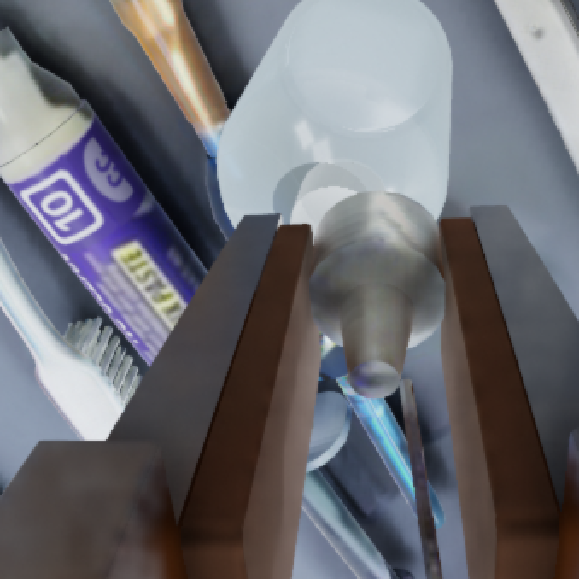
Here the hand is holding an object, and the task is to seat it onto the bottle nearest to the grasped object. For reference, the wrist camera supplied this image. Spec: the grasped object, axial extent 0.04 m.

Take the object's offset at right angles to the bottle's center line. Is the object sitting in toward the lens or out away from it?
in
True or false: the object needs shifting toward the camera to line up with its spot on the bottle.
False
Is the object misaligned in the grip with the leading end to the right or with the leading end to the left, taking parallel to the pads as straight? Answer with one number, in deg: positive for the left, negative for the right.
-1
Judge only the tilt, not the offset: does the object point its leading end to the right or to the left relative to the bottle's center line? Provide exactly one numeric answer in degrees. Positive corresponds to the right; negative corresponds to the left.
-3
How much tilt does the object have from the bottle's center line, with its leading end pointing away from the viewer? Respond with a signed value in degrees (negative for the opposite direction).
1
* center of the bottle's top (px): x=336, y=227
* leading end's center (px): x=378, y=247
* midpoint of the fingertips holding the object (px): x=378, y=289
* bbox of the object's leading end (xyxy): [313, 190, 442, 299]
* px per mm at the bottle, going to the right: 9.7
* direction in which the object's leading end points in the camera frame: [0.05, -0.59, 0.80]
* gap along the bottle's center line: 3.3 mm
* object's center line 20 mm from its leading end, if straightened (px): x=359, y=382
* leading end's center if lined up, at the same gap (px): x=332, y=244
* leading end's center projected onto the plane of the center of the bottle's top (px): x=380, y=229
